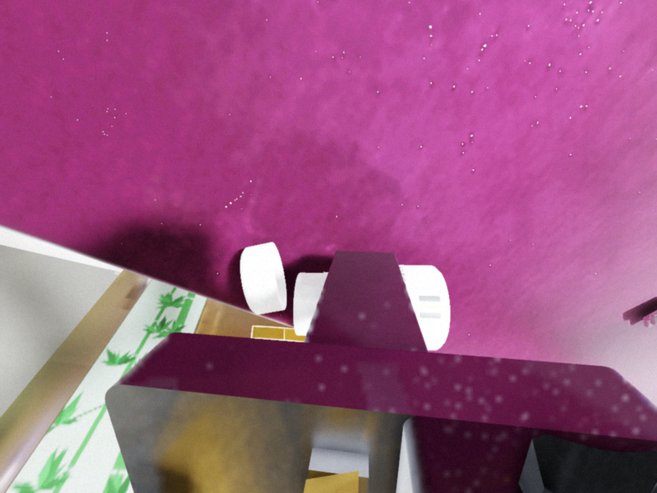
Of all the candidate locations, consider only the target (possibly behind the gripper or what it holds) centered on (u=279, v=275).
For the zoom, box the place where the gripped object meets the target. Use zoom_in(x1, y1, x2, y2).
zoom_in(190, 180, 460, 450)
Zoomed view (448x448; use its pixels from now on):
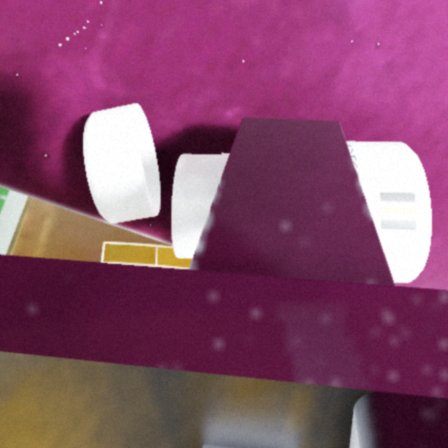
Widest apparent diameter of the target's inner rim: 97 px
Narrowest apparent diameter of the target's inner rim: 15 px

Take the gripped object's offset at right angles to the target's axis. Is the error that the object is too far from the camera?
No

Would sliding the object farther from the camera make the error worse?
No

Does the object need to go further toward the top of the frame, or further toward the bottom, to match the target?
Further toward the top

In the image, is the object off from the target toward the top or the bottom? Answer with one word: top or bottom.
bottom
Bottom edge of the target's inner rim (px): (157, 206)
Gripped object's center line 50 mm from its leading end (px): (378, 209)

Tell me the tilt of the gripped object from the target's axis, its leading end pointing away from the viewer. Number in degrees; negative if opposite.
4

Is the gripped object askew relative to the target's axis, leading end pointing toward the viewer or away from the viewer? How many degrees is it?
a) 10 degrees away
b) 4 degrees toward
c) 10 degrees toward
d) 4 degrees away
d
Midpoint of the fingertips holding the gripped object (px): (286, 205)
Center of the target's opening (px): (149, 158)
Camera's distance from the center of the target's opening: 13.2 cm

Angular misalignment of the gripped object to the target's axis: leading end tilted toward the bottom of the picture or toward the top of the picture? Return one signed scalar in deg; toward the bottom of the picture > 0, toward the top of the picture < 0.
-12

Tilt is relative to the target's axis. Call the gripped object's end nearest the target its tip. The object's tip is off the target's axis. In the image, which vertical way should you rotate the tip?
Down
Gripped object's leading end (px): (179, 204)
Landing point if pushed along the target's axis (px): (153, 210)
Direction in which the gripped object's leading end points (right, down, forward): [-1.00, -0.01, 0.05]
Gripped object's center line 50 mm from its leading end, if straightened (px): (369, 167)
